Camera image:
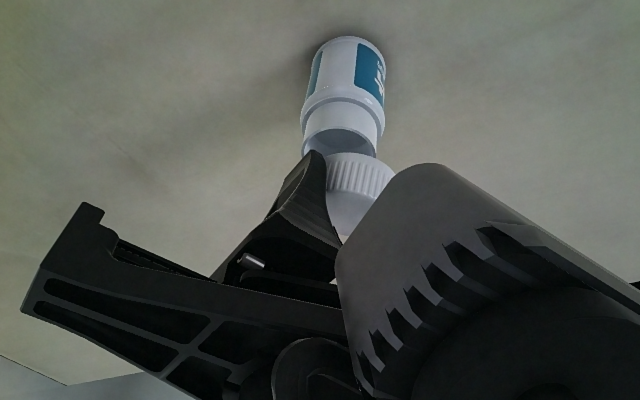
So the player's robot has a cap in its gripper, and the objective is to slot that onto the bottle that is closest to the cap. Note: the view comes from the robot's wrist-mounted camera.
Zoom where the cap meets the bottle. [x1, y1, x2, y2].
[260, 60, 440, 240]
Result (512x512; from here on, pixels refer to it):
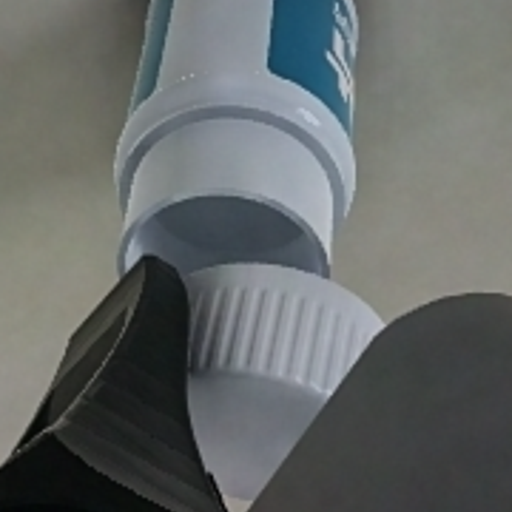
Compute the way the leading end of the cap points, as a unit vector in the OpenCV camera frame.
[0.20, -0.82, 0.53]
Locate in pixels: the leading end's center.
(270, 340)
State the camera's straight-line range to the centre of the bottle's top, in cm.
18.5 cm
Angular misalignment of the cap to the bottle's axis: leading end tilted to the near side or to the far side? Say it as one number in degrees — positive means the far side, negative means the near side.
-11
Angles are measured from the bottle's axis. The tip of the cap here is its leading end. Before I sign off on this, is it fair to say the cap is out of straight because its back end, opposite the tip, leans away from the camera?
Yes
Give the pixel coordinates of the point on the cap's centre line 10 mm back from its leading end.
(259, 396)
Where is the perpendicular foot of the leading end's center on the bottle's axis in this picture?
(220, 293)
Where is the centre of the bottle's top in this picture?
(222, 273)
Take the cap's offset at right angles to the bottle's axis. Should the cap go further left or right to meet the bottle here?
left
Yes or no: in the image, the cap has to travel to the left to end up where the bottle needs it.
Yes
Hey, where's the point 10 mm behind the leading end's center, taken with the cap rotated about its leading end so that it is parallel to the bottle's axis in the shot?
(267, 389)
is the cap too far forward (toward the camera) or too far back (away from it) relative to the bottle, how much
too far back, 8.2 mm
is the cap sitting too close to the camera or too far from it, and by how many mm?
too far from the camera, 8.2 mm
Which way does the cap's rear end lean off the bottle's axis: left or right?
Left
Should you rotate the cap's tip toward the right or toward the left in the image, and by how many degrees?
Toward the left, 5°
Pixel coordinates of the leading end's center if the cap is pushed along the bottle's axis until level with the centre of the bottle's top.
(272, 320)
